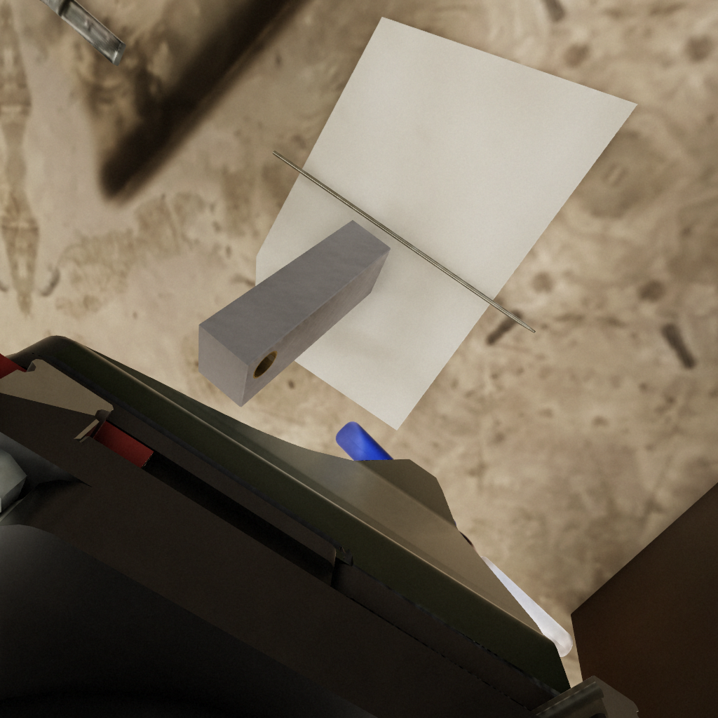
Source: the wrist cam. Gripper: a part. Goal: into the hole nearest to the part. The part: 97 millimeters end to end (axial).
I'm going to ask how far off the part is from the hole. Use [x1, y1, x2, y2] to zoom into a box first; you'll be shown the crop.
[220, 320, 380, 480]
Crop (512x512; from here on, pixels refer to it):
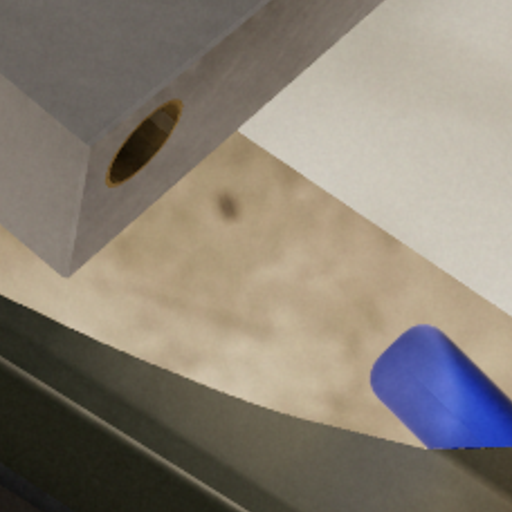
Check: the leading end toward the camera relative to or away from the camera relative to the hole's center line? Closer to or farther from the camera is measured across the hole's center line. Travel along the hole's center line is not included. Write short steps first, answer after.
Leading end at [389, 345], hole at [144, 143]
Gap along the axis ≈ 34.5 mm
Pushed straight in, it lands at [150, 147]
Its miss has a component of 7.2 px away from the camera
Scale that way ≈ 2.65 px/mm
Offset = 7.2 / 2.65 = 2.7 mm
=> away
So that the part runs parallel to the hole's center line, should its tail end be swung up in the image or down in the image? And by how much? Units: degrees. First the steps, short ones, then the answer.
Leading end at [389, 345]
10 mm back along its center line: [457, 410]
If it were straight, that would be at [461, 405]
The difference has a component of 7.0 px down in the image
At about 9.48 px/mm, that's 7.0 / 9.48 = 0.7 mm
Its tail end leans asin(0.7 / 10) = 4° that way, so its leading end points up in the image
=> up, 4°
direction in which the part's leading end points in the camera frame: [-0.73, -0.67, 0.16]
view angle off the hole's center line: 73°
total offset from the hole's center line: 2.7 mm
